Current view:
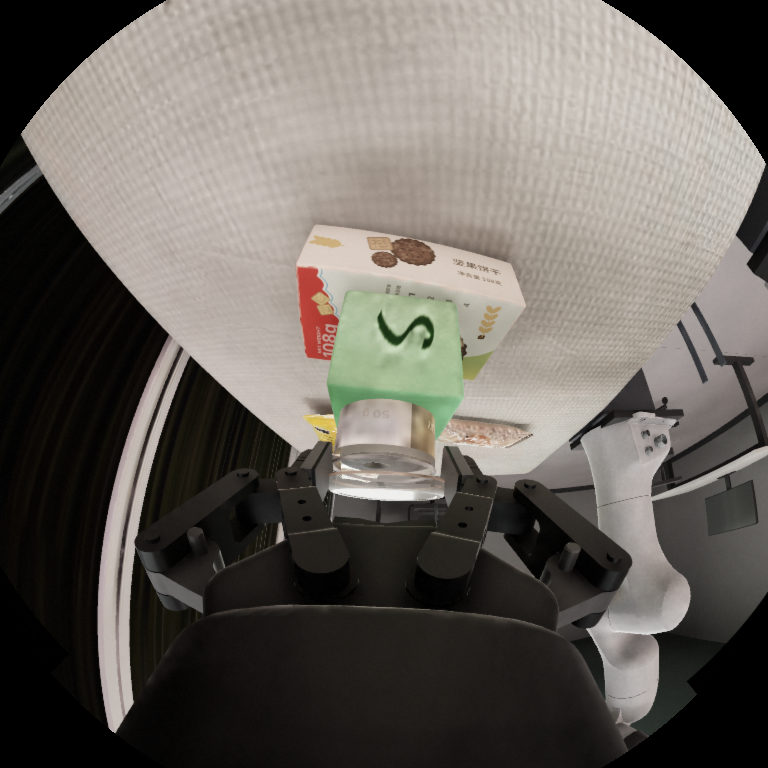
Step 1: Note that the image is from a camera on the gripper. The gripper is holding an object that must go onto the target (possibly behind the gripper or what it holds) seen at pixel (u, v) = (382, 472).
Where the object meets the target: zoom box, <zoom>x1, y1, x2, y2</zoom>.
<zoom>340, 330, 580, 570</zoom>
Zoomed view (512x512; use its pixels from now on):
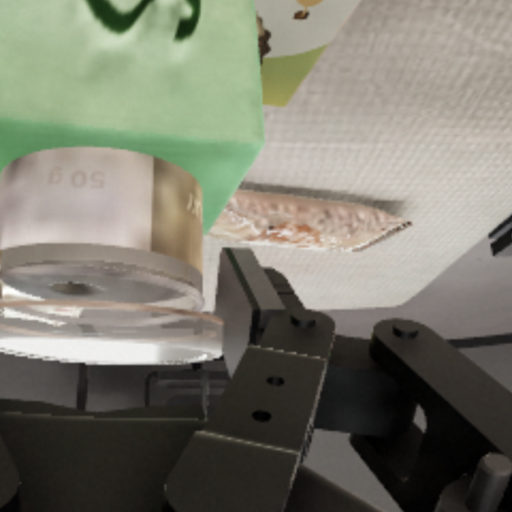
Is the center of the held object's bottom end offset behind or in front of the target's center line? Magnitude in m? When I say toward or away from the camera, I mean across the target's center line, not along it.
Hard to tell from this view: somewhere between 0.0080 m in front and 0.0030 m behind. I'd look again from closer, or from another side.
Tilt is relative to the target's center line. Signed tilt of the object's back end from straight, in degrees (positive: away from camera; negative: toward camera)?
+3°
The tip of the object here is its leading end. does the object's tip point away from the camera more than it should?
no
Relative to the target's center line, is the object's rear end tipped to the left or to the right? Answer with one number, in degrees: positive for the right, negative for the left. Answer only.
1
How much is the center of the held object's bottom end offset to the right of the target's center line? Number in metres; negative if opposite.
0.0027
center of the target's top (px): (91, 304)
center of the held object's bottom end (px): (100, 323)
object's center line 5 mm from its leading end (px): (99, 342)
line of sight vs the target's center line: 77°
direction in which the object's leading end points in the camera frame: [0.06, -0.89, 0.45]
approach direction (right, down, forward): [0.07, -0.87, 0.49]
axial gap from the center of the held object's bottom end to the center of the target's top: 0.0060 m
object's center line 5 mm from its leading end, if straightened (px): (99, 342)
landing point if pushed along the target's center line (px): (102, 300)
